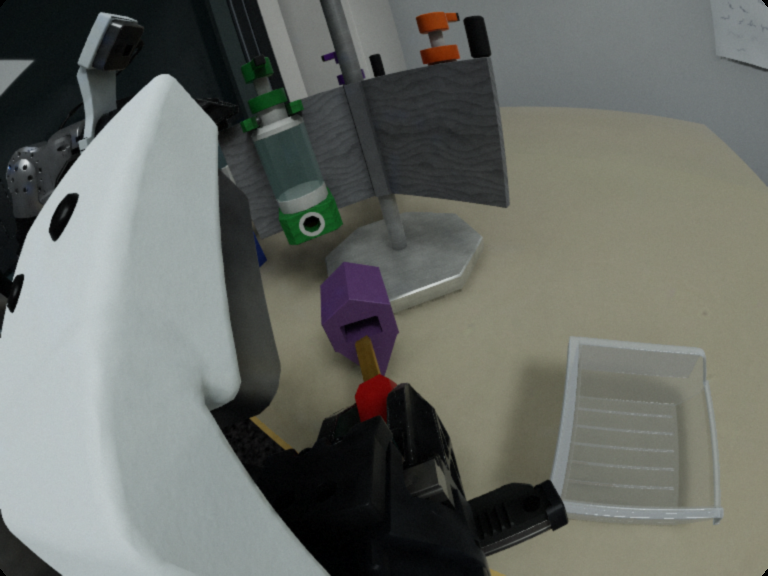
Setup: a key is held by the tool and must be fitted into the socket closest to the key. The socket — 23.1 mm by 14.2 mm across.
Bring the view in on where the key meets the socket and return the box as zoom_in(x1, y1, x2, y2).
zoom_in(260, 270, 450, 460)
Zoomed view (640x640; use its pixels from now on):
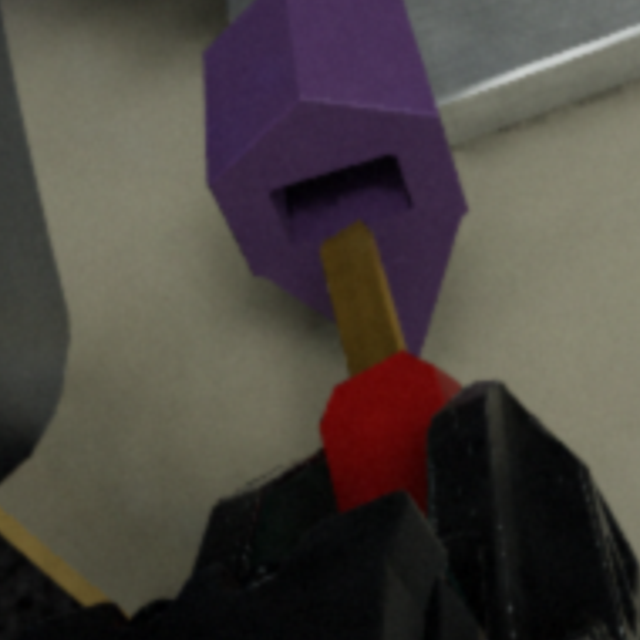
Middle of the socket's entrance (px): (342, 200)
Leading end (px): (343, 232)
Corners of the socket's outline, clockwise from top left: (267, 191), (394, 152), (414, 209), (292, 246)
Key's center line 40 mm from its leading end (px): (400, 444)
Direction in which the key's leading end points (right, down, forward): [-0.24, -0.64, 0.73]
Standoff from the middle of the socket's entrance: 15.1 mm
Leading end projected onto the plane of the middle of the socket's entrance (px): (332, 173)

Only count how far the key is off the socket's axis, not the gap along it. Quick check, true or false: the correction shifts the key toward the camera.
False

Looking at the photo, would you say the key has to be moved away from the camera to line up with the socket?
Yes

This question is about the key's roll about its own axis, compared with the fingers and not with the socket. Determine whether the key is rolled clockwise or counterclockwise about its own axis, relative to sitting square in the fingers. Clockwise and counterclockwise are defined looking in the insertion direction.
Counterclockwise

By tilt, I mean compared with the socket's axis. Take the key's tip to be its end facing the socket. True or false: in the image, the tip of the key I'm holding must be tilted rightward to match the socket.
True

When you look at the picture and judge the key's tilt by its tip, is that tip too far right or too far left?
The tip is too far left.

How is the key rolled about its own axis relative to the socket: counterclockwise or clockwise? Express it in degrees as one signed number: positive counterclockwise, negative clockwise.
+19

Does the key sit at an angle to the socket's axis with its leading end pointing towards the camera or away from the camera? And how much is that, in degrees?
Towards, 7 degrees
